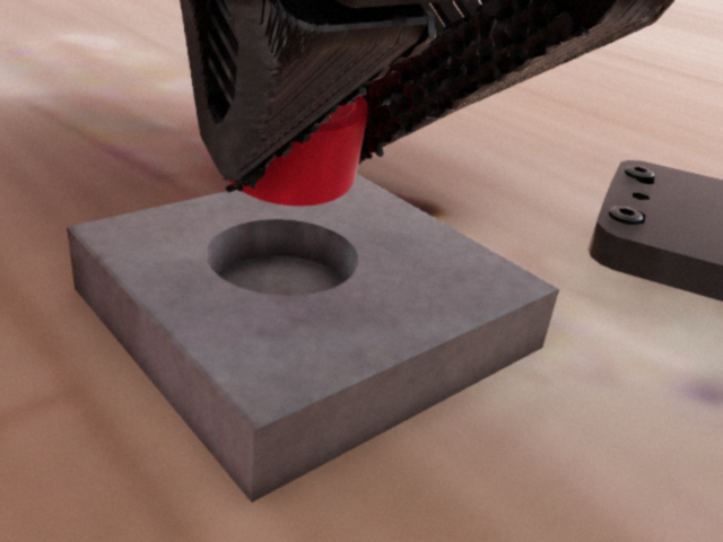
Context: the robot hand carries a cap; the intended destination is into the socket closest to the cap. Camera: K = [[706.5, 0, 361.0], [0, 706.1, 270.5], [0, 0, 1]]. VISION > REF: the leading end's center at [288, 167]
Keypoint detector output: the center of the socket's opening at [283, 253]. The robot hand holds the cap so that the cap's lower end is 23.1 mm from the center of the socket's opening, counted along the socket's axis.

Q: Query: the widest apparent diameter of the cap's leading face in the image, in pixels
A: 137 px
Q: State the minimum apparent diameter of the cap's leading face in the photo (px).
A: 72 px
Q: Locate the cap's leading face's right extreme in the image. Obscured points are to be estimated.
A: [355, 175]
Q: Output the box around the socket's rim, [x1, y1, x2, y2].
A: [206, 219, 358, 295]
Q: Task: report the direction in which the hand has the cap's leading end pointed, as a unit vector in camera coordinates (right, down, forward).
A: [-0.17, 0.76, 0.63]
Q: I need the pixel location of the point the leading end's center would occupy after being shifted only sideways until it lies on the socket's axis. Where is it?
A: [287, 168]
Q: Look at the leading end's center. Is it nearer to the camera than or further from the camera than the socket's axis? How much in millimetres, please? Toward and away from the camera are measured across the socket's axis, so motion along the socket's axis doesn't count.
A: further, 0.6 mm
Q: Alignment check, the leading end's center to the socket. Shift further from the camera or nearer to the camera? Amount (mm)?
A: nearer, 0.6 mm
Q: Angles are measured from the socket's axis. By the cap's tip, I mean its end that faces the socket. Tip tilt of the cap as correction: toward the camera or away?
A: As correction, the tip should be tilted 9° toward the camera.
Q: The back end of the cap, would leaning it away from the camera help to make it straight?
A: Yes
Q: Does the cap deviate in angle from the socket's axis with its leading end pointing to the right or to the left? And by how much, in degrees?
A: left, 3°
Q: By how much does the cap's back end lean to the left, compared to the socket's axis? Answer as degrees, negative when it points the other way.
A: -3
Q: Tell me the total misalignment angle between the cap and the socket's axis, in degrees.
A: 10°
